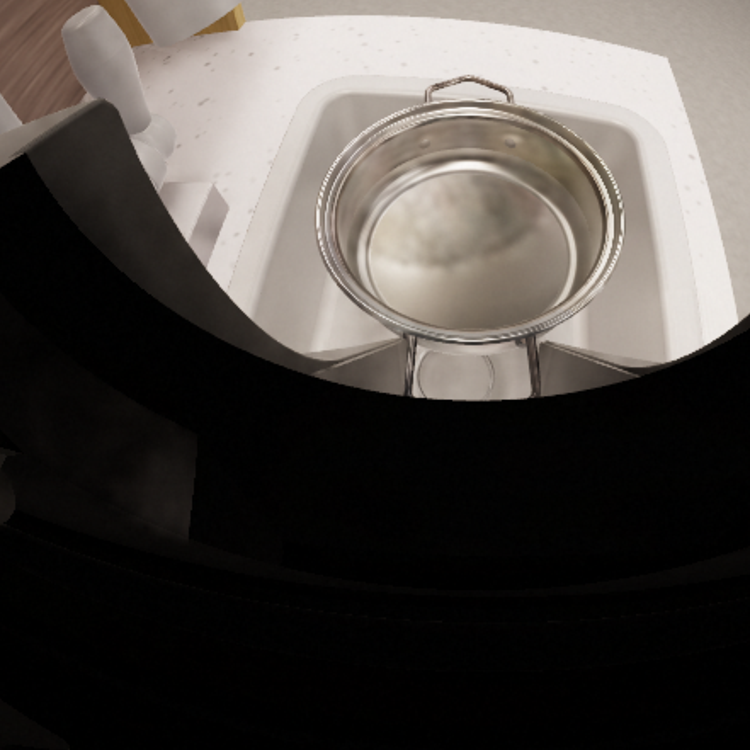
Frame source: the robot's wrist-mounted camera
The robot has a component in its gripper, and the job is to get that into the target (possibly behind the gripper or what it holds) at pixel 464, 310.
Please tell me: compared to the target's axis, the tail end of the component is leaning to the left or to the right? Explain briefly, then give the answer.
Leading end at (469, 248)
30 mm back along its center line: (470, 197)
If it were straight, that would be at (476, 197)
The difference has a component of 5.7 px to the left
At about 3.18 px/mm, that's 5.7 / 3.18 = 1.8 mm
Its tail end leans asin(1.8 / 30) = 3° that way, so its leading end points to the right
So: left
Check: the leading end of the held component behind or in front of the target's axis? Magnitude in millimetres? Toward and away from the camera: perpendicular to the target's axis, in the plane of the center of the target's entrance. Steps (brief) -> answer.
Leading end at (469, 248), target at (464, 310)
Gap along the axis ≈ 3.7 mm
Pushed straight in, it lands at (468, 253)
Its miss has a component of 56.3 px away from the viewer
Scale that way ≈ 2.38 px/mm
Offset = 56.3 / 2.38 = 23.7 mm
So: behind, 23.7 mm
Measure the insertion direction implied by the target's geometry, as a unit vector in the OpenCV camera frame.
[-0.04, 0.36, 0.93]
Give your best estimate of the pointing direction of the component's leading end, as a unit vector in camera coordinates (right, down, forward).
[0.02, 0.36, 0.93]
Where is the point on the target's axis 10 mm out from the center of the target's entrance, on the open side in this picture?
(466, 297)
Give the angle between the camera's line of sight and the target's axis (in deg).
26°
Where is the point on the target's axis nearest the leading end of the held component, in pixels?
(465, 305)
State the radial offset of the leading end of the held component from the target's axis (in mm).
23.7 mm
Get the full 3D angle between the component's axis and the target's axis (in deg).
3°
